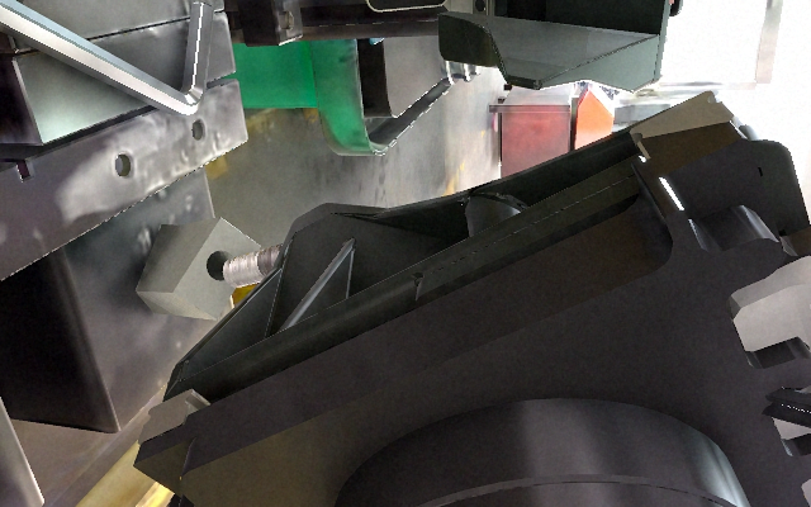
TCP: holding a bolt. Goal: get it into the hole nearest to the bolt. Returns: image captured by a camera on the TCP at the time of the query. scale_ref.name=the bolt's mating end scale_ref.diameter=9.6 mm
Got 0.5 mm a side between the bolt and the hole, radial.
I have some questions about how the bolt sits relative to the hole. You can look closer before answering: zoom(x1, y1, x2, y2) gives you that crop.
zoom(150, 180, 300, 330)
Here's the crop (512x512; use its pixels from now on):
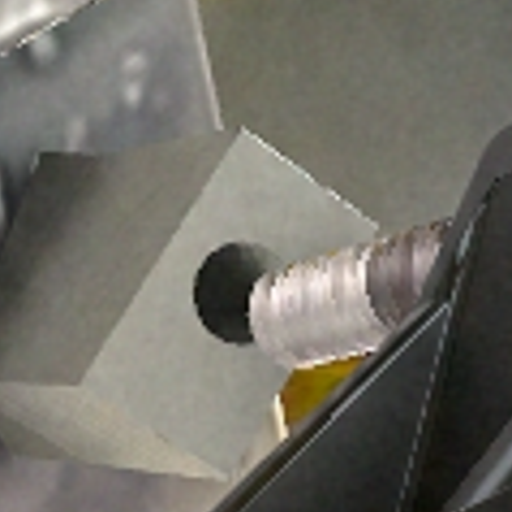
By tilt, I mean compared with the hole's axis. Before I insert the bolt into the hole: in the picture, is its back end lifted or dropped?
Lifted
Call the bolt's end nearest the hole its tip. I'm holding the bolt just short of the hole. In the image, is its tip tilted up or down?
Down
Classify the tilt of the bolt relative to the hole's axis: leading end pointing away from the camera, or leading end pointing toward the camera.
Toward
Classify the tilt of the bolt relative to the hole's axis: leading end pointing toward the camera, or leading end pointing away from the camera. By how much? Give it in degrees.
15° toward
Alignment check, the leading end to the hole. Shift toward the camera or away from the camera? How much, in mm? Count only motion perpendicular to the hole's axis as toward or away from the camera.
4.7 mm away
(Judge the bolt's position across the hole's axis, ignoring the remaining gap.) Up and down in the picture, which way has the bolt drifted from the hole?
Down
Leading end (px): (284, 319)
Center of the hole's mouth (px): (243, 293)
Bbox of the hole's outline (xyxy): [193, 241, 292, 345]
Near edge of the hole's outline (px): (192, 295)
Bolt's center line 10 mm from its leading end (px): (353, 300)
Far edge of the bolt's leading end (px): (326, 319)
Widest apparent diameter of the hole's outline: 105 px
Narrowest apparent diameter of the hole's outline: 99 px
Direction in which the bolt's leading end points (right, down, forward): [-0.79, 0.19, 0.58]
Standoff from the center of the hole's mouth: 21.0 mm
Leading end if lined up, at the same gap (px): (330, 288)
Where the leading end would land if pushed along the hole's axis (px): (200, 321)
